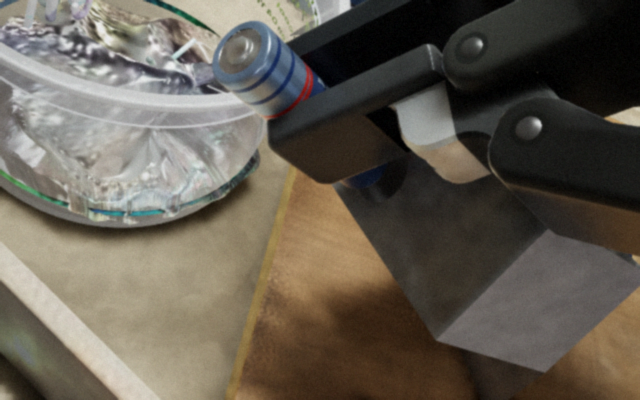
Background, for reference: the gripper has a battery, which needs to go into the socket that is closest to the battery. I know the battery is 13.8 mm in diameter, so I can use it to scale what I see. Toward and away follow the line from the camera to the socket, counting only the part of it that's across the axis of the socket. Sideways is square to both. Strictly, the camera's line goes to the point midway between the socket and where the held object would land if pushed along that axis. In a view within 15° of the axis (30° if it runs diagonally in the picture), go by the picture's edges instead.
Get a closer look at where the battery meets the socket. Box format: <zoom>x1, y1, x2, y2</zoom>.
<zoom>190, 50, 480, 340</zoom>
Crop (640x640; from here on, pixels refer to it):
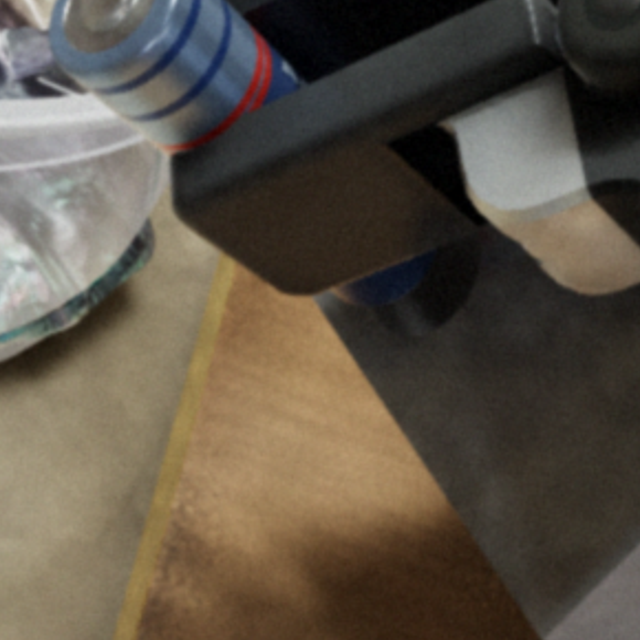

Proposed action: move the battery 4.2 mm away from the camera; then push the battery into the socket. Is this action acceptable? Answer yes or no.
No. That move goes the wrong way. Tilt the battery's rear end 9 degrees down in the image and 8 degrees away from the camera, pivoting on its leading end. Move the battery 4.2 mm toward the camera. Then guide it straight in.

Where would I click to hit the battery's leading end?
[383, 250]

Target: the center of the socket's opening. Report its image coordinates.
[423, 268]

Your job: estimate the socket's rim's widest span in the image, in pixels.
142

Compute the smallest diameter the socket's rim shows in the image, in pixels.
101

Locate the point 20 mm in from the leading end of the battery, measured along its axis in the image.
[288, 164]

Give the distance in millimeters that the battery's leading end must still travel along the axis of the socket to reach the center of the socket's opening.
2.5 mm

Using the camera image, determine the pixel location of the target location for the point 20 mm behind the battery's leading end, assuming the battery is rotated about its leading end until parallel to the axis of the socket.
[254, 183]

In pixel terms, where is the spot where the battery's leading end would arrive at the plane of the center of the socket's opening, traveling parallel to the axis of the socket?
[398, 258]
